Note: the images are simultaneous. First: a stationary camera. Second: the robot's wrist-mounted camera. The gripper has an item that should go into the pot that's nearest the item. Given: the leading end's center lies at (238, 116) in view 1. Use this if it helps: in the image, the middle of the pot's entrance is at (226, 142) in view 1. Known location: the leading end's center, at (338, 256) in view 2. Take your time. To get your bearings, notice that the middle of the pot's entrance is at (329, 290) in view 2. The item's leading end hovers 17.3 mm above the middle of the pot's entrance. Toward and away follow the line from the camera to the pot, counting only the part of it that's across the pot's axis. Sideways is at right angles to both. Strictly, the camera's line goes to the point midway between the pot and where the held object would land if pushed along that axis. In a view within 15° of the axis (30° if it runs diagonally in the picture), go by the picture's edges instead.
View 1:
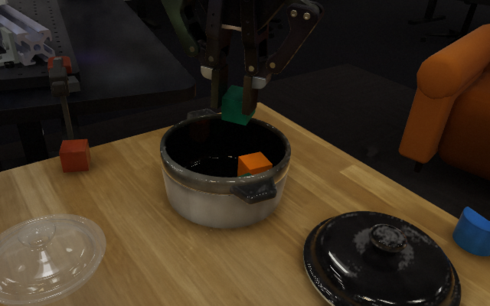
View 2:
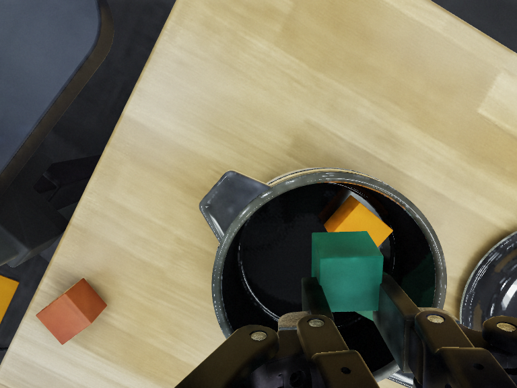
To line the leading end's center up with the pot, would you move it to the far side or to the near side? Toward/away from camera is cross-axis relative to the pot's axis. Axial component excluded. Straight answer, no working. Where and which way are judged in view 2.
Far side
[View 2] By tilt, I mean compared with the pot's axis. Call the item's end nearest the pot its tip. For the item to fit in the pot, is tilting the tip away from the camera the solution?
Yes
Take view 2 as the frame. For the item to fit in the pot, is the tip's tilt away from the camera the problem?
No
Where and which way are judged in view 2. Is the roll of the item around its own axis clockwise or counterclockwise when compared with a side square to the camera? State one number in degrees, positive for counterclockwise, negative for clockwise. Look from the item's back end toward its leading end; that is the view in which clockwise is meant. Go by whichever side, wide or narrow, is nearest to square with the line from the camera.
-22
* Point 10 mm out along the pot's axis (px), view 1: (226, 133)
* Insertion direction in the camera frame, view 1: [-0.06, 0.85, 0.53]
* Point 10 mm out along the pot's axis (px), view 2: (332, 298)
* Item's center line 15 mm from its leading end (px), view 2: (345, 272)
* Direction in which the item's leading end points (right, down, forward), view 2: [0.01, -0.31, 0.95]
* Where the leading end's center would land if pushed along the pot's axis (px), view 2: (332, 245)
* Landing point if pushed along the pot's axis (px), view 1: (237, 131)
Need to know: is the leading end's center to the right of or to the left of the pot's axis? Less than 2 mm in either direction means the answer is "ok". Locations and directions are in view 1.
Right
